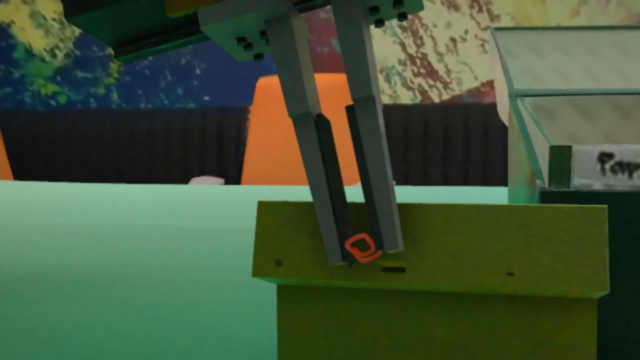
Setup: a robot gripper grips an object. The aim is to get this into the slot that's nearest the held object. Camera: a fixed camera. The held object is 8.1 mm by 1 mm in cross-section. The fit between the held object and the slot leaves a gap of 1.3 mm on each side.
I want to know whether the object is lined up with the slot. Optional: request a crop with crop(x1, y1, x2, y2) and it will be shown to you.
crop(320, 200, 430, 310)
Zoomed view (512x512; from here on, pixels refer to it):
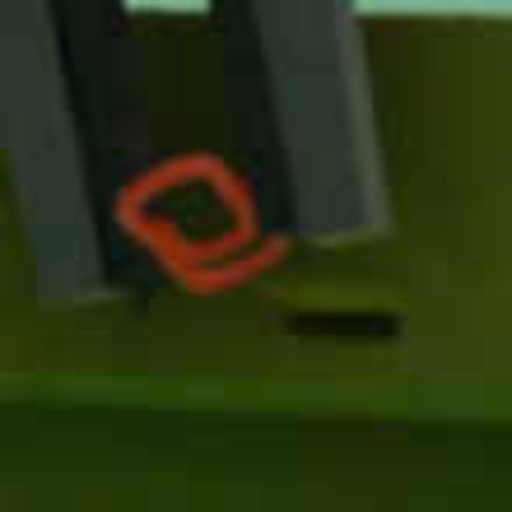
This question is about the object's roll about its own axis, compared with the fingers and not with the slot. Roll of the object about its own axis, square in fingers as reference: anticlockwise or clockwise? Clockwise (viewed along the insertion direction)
anticlockwise
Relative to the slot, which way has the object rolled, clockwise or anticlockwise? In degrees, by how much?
anticlockwise, 29 deg
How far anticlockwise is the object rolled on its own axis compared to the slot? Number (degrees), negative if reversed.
29
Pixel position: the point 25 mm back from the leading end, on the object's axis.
(172, 184)
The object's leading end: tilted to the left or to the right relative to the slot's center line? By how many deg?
right, 1 deg
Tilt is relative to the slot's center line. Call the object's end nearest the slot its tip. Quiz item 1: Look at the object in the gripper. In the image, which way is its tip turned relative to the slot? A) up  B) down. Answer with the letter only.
B
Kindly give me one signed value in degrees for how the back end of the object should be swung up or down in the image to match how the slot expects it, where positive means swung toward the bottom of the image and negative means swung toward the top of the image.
+5°
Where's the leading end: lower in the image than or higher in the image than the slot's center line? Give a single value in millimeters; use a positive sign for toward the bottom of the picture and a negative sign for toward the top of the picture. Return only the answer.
-2.3
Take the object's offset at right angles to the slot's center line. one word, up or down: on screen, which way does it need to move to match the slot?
down
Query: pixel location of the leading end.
(247, 270)
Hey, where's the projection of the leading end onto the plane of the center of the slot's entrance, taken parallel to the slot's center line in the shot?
(261, 280)
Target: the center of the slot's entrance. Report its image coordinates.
(325, 311)
